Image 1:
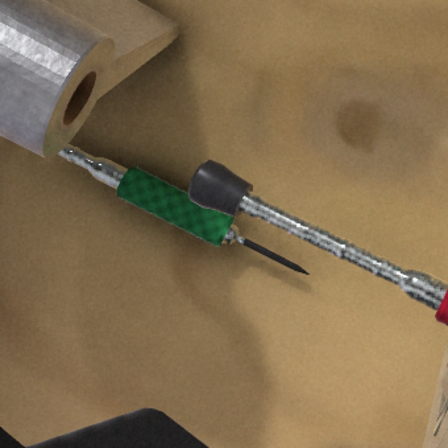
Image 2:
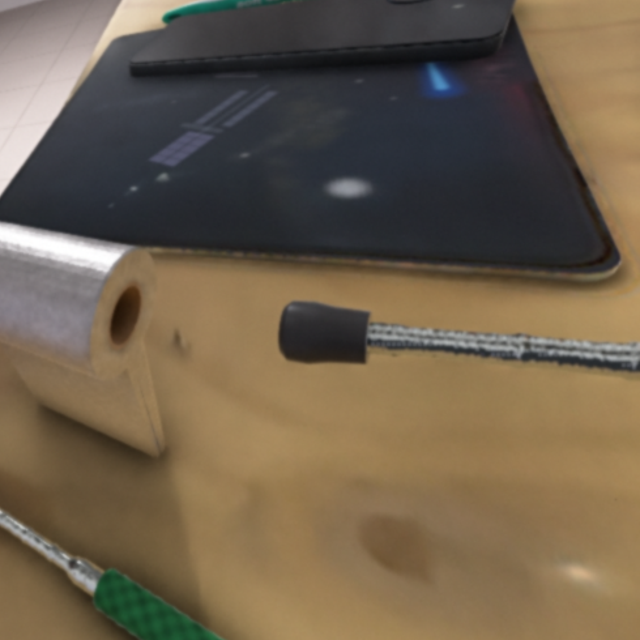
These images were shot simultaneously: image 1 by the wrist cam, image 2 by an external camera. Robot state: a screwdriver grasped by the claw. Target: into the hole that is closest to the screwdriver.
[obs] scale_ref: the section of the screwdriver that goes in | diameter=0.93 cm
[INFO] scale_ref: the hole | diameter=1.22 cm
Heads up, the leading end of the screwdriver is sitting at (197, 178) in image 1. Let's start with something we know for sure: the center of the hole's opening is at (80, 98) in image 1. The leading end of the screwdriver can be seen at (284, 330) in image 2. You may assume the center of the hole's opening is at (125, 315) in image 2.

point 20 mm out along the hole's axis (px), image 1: (175, 148)
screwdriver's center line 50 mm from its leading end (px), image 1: (425, 288)
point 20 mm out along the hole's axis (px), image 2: (233, 346)
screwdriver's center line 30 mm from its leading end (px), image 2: (603, 358)
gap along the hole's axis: 27.3 mm
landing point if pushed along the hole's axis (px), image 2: (119, 289)
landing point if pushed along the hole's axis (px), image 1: (63, 108)
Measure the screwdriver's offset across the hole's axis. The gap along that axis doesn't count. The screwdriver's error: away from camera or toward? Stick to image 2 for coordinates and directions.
Toward the camera.
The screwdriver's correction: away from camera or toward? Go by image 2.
Away from the camera.
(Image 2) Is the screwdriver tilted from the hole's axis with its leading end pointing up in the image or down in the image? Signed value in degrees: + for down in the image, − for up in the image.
10
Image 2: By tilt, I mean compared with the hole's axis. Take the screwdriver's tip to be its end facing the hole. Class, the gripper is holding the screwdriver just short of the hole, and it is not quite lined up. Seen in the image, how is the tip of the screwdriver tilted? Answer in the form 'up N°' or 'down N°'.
down 10°
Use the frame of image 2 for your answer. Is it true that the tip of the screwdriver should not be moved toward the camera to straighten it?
No
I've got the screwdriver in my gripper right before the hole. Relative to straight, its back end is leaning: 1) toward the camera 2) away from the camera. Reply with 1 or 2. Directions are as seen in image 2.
1
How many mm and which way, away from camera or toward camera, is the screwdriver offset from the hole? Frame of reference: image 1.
7.2 mm toward the camera.
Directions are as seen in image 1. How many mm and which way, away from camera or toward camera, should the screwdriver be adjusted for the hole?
7.2 mm away from the camera.
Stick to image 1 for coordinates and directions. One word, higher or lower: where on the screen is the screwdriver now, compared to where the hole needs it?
lower
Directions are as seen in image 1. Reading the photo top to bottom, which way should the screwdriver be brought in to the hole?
Toward the top
